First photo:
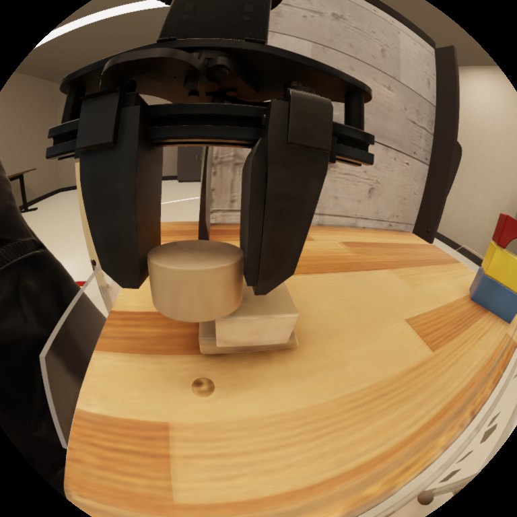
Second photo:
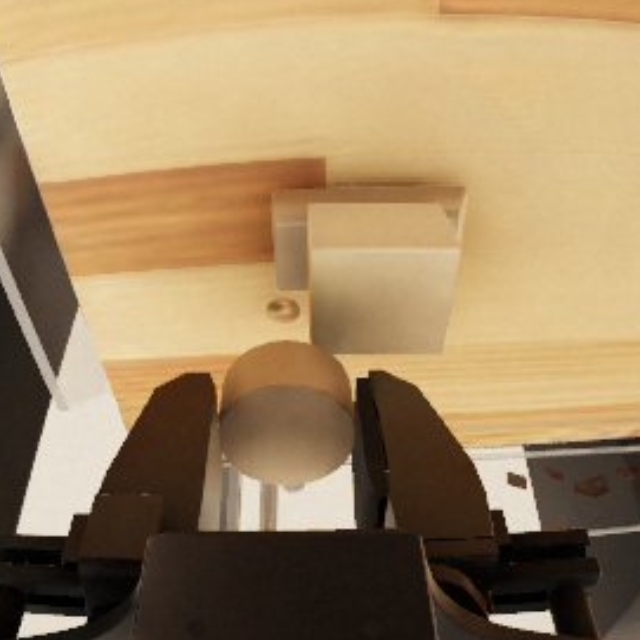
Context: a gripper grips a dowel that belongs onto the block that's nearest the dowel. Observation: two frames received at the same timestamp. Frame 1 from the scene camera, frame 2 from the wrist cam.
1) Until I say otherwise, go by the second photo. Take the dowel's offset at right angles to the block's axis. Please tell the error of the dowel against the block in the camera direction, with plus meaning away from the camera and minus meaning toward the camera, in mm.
+14 mm

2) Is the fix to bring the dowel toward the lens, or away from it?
Toward the lens, 14 mm.

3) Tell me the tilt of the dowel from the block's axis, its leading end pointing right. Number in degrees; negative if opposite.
-1.3

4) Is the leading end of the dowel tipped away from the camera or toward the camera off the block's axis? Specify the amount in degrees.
10.2° away

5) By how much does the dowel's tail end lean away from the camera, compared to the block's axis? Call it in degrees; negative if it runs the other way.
-10.2
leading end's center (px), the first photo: [197, 297]
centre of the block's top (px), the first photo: [252, 290]
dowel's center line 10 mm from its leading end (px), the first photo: [195, 265]
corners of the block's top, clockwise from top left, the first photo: [215, 270], [280, 270], [300, 314], [214, 318]
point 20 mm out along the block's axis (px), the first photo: [257, 243]
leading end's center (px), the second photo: [286, 392]
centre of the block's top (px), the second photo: [382, 306]
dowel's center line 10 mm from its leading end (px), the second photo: [286, 423]
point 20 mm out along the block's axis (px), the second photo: [392, 380]
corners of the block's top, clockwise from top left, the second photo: [309, 248], [463, 249], [442, 357], [309, 357]
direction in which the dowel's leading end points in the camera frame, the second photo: [0.05, -0.62, 0.78]
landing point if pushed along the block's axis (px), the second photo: [286, 359]
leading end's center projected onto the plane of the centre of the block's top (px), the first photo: [199, 319]
